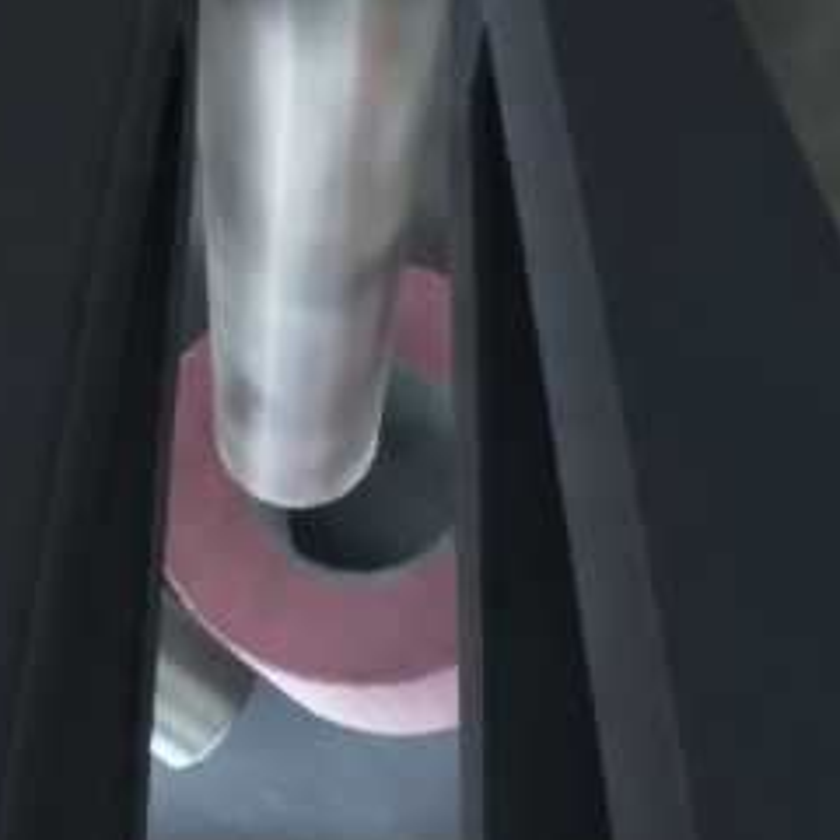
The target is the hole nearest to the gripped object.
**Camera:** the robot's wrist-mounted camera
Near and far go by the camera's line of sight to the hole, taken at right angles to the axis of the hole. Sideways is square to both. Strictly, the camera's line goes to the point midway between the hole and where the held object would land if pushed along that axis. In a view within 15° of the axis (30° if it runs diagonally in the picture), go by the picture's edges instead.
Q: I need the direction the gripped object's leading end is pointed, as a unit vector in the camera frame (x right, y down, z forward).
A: [-0.05, 0.62, 0.79]
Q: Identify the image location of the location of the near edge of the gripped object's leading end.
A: [330, 507]
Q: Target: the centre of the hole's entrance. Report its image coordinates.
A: [361, 466]
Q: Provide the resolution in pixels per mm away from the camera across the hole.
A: 11.4
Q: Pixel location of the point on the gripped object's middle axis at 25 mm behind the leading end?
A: [304, 293]
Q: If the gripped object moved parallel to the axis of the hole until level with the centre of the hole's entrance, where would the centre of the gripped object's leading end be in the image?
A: [311, 467]
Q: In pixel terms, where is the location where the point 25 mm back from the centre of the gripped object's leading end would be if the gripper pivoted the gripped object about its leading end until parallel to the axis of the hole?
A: [239, 338]
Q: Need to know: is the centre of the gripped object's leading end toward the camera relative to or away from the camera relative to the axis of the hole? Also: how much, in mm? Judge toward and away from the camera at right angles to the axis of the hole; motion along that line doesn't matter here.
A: 1.9 mm away
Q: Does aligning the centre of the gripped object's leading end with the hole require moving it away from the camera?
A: No
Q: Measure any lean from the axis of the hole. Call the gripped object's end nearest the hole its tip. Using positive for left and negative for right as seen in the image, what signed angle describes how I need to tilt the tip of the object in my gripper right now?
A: -12°
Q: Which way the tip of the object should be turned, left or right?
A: It should be turned to the right.
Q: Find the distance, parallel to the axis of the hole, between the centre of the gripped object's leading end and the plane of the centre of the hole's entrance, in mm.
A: 8.5 mm
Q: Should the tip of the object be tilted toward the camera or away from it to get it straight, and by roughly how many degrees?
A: Away from the camera, 3°
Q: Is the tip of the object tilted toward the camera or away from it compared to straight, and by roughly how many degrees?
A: Toward the camera, 3°
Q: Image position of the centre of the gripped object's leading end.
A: [296, 440]
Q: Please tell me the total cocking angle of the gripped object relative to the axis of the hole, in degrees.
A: 12
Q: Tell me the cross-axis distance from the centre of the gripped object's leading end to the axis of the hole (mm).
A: 4.2
